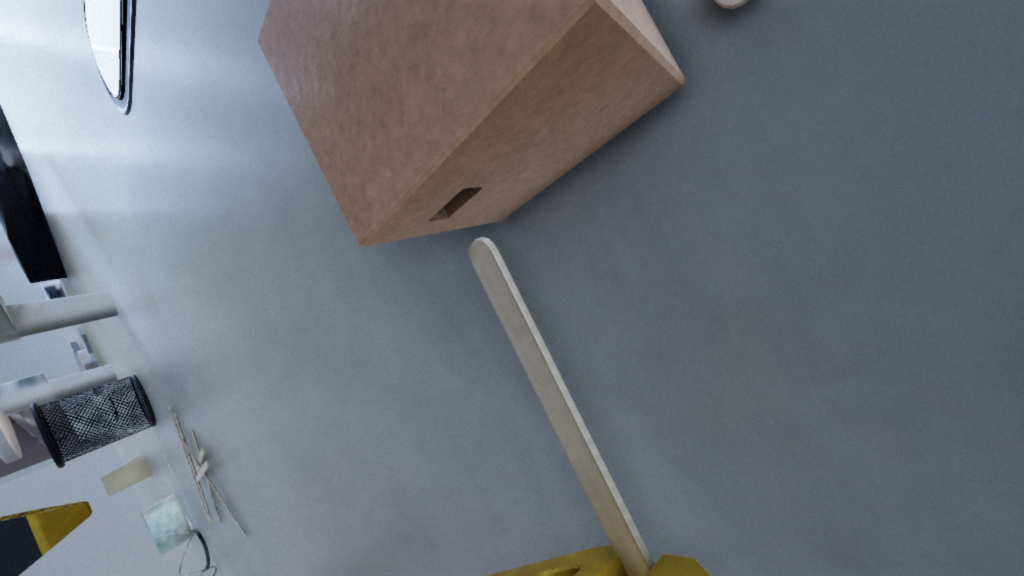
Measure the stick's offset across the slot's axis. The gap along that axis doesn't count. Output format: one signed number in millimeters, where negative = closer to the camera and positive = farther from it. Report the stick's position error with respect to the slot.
-3.6
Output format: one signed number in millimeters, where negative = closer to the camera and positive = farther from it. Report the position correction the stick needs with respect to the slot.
3.6
